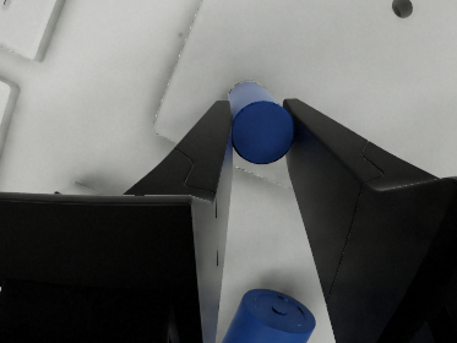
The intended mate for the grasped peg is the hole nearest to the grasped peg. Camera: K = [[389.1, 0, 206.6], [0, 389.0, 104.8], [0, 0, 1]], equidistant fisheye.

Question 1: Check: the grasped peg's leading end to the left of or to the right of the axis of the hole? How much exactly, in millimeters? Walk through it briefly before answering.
Leading end at [248, 103], hole at [249, 102]
Gap along the axis ≈ 3.2 mm
Pushed straight in, it lands at [248, 103]
Its miss has a component of 0.7 px left
Scale that way ≈ 2.65 px/mm
Offset = 0.7 / 2.65 = 0.3 mm
So: Left, 0.3 mm

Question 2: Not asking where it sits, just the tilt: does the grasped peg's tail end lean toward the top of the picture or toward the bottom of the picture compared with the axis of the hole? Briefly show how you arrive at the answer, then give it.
Leading end at [248, 103]
30 mm back along its center line: [256, 118]
If it were straight, that would be at [246, 103]
The difference has a component of 14.4 px toward the bottom of the picture
At about 3.42 px/mm, that's 14.4 / 3.42 = 4.2 mm
Its tail end leans asin(4.2 / 30) = 8° that way, so its leading end points toward the top of the picture
So: Down

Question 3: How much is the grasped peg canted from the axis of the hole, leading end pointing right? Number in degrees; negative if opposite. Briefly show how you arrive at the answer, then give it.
Leading end at [248, 103]
30 mm back along its center line: [256, 118]
If it were straight, that would be at [246, 103]
The difference has a component of 10.5 px right
At about 3.42 px/mm, that's 10.5 / 3.42 = 3.1 mm
Its tail end leans asin(3.1 / 30) = 6° that way, so its leading end points left
So: -6
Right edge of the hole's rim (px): [271, 102]
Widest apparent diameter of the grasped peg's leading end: 43 px
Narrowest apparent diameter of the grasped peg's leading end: 42 px
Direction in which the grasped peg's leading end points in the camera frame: [0.02, -0.15, 0.99]
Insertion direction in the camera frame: [0.13, -0.01, 0.99]
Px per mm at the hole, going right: 2.6
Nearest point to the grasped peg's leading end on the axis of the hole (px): [249, 102]
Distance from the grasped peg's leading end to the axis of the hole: 0.3 mm
